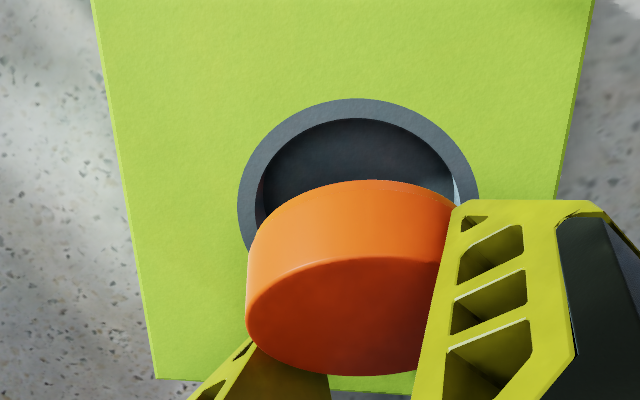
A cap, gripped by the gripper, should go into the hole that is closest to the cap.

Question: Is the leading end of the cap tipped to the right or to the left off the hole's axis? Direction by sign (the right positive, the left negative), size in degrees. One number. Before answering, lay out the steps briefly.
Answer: Leading end at (362, 254)
10 mm back along its center line: (365, 292)
If it were straight, that would be at (361, 278)
The difference has a component of 4.7 px to the right
At about 4.73 px/mm, that's 4.7 / 4.73 = 1.0 mm
Its rear end leans asin(1.0 / 10) = 6° that way, so its leading end points to the left
Final answer: -6
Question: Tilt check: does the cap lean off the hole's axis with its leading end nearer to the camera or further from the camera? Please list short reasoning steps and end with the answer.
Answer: If it were straight, the cap would be seen about 30° from end-on
It's seen about 55° from end-on
Its rear end leans 55 - 30 = 25° further from the camera, so its leading end points nearer to the camera
Final answer: nearer
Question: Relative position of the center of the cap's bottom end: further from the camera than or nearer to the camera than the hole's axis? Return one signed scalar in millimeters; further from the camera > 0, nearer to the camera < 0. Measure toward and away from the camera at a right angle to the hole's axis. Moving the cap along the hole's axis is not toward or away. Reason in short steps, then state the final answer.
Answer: Leading end at (362, 254), hole at (355, 218)
Gap along the axis ≈ 15.6 mm
Pushed straight in, it lands at (363, 223)
Its miss has a component of 5.4 px further from the camera
Scale that way ≈ 3.52 px/mm
Offset = 5.4 / 3.52 = 1.5 mm
Final answer: 1.5
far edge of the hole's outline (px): (351, 303)
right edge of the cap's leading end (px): (472, 252)
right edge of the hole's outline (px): (459, 223)
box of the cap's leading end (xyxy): [252, 179, 473, 309]
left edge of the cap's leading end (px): (253, 257)
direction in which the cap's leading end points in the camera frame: [-0.01, -0.75, 0.66]
